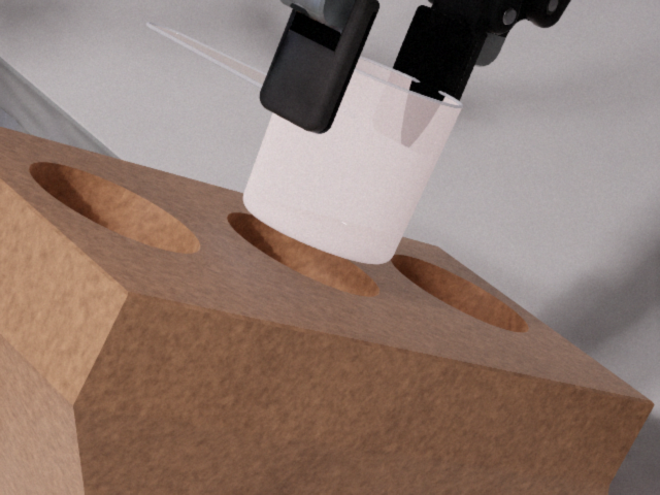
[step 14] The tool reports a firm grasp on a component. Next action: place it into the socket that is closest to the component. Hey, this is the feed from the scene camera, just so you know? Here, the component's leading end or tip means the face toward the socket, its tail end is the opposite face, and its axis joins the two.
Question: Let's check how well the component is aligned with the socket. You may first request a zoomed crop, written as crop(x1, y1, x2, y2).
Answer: crop(140, 70, 480, 410)
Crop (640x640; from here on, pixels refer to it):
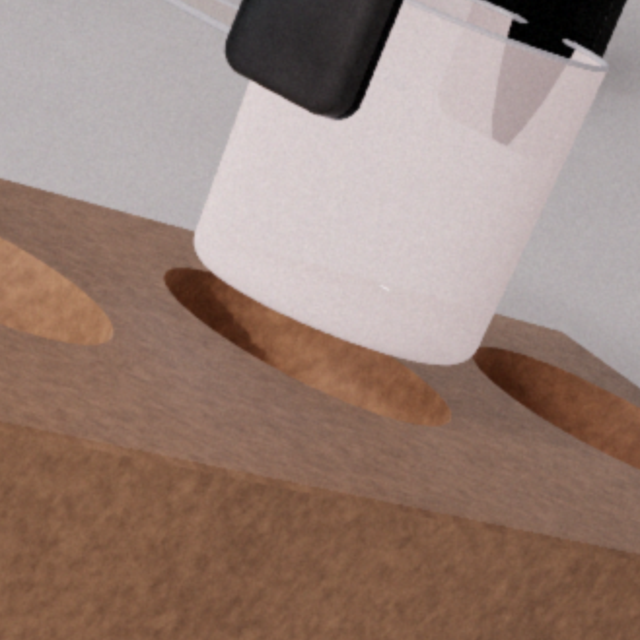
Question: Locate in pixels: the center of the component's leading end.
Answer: x=328, y=309
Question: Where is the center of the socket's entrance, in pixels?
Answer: x=308, y=345
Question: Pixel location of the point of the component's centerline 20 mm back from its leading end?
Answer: x=380, y=183
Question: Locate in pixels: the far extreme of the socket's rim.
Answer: x=323, y=316
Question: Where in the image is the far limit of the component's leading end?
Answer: x=339, y=288
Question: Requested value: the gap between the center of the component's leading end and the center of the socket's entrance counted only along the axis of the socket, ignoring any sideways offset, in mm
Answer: 6 mm
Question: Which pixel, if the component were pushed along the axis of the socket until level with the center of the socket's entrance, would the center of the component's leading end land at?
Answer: x=309, y=346
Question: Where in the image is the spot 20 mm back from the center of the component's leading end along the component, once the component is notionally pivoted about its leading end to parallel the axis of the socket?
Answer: x=390, y=188
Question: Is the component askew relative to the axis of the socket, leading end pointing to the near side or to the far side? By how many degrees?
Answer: Near side, 1.9°
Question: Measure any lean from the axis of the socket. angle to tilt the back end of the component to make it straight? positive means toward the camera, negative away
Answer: +1.9°
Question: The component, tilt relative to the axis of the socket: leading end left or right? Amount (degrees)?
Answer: Right, 4.7°
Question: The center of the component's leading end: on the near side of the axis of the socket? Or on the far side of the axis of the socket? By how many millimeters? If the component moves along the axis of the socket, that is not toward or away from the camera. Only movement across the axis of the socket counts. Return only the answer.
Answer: 0 mm
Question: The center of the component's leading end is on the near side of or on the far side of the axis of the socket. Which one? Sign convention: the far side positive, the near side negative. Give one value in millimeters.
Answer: 0
